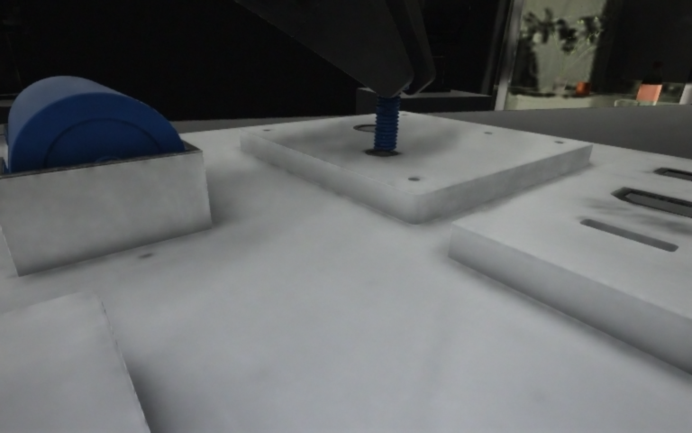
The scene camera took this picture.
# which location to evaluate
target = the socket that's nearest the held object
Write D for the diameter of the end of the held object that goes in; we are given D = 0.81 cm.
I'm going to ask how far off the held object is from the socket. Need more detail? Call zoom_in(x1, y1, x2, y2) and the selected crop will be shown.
zoom_in(320, 80, 430, 190)
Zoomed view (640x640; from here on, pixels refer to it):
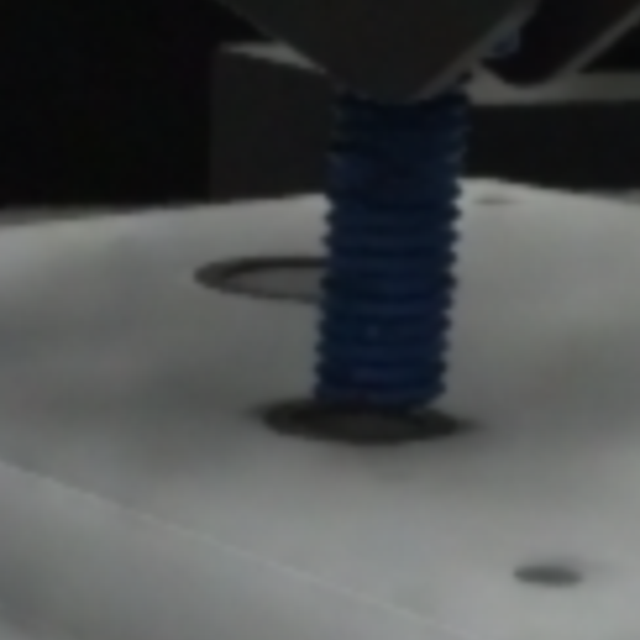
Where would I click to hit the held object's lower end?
(378, 395)
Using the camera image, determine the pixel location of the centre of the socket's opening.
(358, 419)
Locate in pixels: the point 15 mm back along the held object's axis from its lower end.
(397, 139)
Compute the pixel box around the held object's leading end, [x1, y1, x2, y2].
[311, 380, 445, 410]
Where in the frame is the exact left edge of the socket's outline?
(288, 416)
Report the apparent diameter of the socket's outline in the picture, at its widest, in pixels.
140 px
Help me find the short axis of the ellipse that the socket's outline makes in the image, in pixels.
33 px
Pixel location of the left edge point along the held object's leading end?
(310, 391)
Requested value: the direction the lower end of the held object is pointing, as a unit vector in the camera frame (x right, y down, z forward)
[-0.04, 0.92, 0.38]
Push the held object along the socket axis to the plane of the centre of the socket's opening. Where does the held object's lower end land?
(375, 436)
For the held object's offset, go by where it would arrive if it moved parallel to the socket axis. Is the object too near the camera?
Yes
